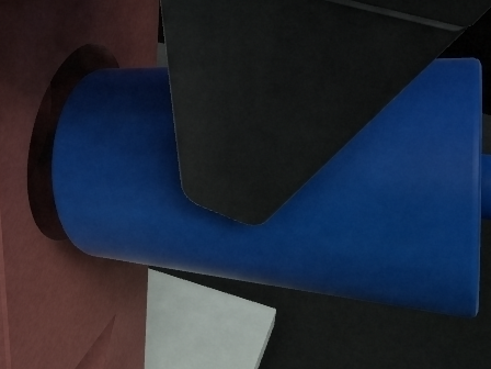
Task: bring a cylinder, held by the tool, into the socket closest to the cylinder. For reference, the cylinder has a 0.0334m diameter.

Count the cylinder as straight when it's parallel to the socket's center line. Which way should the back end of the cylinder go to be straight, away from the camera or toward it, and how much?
Away from the camera, 6.2 degrees.
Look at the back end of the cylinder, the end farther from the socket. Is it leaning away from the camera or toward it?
Toward it
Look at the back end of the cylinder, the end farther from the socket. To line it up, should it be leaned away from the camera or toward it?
Away
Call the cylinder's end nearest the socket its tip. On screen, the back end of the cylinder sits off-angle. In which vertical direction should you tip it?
Down
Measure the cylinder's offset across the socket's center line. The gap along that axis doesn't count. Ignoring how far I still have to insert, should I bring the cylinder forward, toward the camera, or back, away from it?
I should bring it forward.
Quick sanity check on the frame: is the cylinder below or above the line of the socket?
Below
